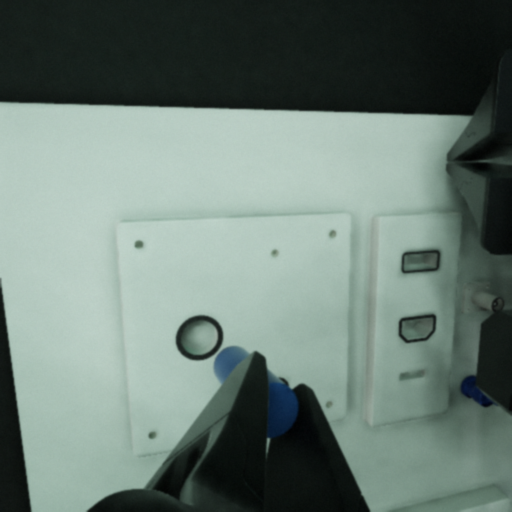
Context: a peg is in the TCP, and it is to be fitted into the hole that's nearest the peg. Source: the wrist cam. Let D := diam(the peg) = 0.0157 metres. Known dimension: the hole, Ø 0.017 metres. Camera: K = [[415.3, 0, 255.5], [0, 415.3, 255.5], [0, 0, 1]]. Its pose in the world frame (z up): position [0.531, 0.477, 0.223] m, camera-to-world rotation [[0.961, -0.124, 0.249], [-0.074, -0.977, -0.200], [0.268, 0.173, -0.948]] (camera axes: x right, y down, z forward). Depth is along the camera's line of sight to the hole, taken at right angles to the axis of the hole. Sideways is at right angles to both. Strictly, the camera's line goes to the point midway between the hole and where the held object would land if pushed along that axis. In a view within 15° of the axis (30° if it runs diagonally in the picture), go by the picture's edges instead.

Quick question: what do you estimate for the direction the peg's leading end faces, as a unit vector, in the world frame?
[-0.04, -0.16, -0.99]
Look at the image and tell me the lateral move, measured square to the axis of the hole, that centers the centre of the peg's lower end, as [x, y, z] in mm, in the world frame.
[-8.5, 0.6, 0.0]
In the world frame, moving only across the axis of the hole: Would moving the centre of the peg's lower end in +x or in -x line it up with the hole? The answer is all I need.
-x
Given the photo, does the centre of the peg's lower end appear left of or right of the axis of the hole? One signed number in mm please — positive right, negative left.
+8
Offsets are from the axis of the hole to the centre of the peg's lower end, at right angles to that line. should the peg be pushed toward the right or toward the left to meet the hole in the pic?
toward the left
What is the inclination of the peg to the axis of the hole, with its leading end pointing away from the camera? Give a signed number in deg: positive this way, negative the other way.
+8
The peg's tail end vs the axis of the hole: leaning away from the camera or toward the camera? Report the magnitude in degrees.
toward, 8°
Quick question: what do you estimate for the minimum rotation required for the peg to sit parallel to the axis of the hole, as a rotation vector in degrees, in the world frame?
[9, -2, 0]
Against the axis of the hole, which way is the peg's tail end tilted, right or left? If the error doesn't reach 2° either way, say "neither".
right
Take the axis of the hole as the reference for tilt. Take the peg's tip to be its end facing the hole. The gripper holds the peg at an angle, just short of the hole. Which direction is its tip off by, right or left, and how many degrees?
Left, 5 degrees
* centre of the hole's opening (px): [199, 338]
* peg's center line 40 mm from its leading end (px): [263, 400]
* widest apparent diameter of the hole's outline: 38 px
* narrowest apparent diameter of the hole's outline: 34 px
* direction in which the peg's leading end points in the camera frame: [-0.29, -0.01, 0.96]
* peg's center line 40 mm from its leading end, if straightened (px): [261, 421]
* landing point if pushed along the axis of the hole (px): [217, 336]
